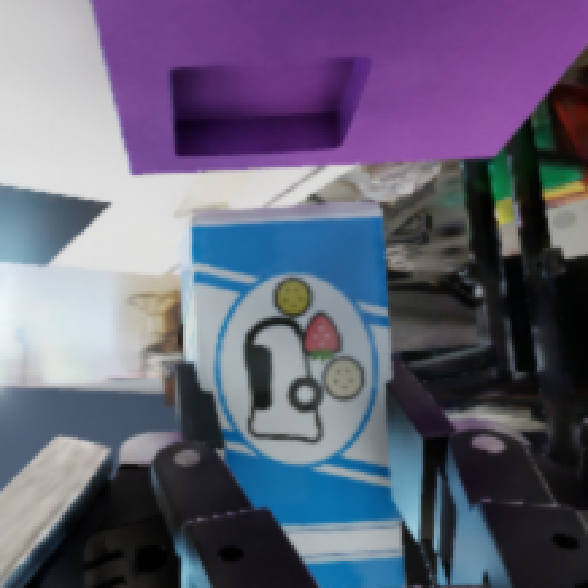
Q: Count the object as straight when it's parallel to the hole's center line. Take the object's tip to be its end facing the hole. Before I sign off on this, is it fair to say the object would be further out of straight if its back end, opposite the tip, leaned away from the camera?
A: Yes
